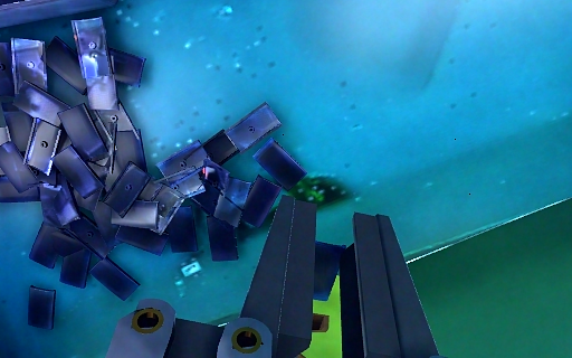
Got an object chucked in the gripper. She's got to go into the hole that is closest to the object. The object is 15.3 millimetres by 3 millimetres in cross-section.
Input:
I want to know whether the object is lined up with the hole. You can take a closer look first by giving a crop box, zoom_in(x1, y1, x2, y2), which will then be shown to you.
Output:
zoom_in(220, 210, 360, 350)
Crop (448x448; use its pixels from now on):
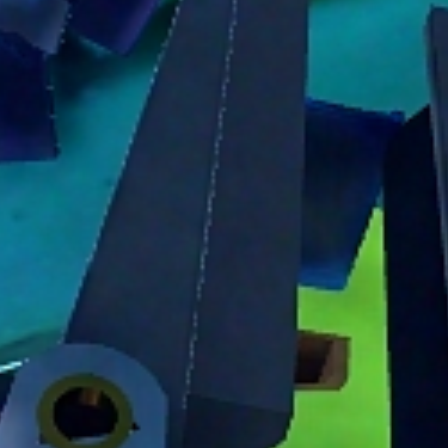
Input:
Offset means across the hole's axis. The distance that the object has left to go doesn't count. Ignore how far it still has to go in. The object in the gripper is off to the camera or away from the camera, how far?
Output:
Away from the camera, 4.2 mm.
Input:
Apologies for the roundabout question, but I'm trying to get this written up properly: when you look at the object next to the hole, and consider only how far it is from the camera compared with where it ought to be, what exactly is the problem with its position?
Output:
It's too far from the camera
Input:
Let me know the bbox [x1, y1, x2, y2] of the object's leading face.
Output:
[222, 258, 343, 294]
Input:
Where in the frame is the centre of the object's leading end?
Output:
x=282, y=277
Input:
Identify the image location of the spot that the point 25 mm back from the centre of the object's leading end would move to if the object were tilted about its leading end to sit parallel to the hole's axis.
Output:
x=317, y=156
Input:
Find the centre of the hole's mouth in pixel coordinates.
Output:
x=257, y=353
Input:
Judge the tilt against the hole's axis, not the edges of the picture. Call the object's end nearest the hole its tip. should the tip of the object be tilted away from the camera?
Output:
yes
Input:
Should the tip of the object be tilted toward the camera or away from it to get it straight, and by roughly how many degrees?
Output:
Away from the camera, 13°
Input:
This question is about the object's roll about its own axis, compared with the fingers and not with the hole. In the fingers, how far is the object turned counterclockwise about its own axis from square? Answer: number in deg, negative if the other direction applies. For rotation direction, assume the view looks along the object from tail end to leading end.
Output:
0
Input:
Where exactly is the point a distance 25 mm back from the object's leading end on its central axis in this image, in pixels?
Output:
x=331, y=123
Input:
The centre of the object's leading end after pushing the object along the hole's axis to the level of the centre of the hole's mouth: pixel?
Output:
x=269, y=325
